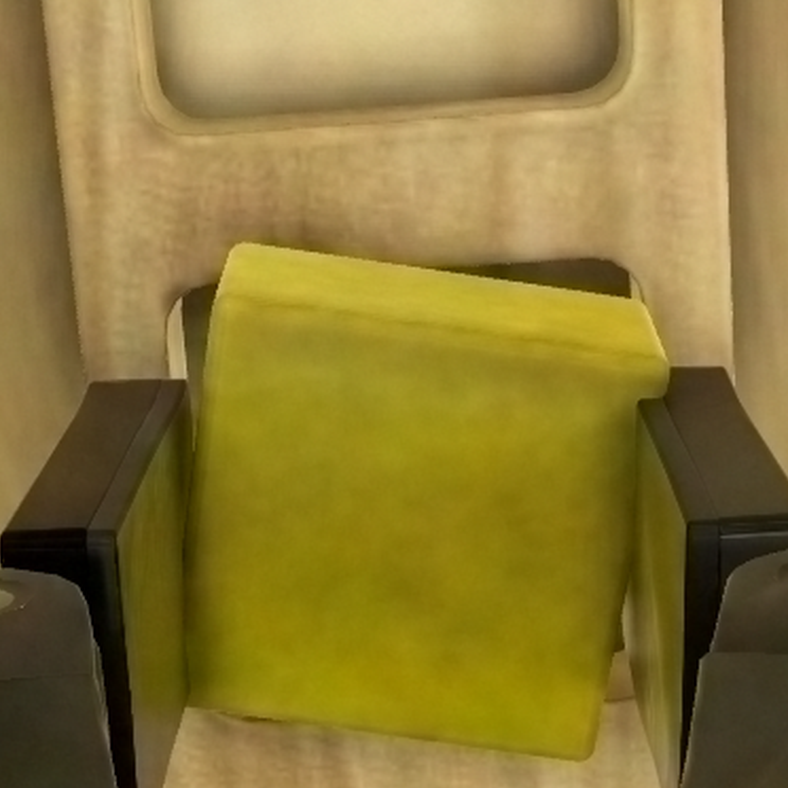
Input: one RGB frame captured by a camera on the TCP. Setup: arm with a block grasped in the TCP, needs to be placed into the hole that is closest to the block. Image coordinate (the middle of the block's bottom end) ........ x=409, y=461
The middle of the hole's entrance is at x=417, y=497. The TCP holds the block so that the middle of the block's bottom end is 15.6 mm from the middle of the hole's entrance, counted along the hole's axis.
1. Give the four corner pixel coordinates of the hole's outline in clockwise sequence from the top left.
x=160, y=285, x=648, y=253, x=663, y=699, x=202, y=724
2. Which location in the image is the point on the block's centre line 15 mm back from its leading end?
x=409, y=529
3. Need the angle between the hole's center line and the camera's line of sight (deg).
16°
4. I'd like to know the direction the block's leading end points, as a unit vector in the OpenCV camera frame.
[0.03, -0.35, 0.94]
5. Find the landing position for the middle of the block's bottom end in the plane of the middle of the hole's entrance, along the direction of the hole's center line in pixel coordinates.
x=410, y=414
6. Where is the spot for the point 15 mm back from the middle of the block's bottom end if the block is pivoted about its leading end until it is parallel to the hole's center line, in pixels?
x=408, y=516
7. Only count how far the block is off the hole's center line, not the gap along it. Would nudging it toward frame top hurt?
Yes
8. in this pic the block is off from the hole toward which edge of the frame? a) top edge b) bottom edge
a
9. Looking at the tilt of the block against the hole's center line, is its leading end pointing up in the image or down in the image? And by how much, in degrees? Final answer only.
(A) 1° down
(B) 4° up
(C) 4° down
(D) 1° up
B
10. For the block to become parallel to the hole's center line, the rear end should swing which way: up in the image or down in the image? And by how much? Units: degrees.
Up, 4°
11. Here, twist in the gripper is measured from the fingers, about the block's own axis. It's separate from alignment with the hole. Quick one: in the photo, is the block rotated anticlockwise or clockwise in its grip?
It's rotated clockwise in its grip.
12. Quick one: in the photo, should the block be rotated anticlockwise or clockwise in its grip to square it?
It should be rotated anticlockwise in its grip.
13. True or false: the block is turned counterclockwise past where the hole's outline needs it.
False
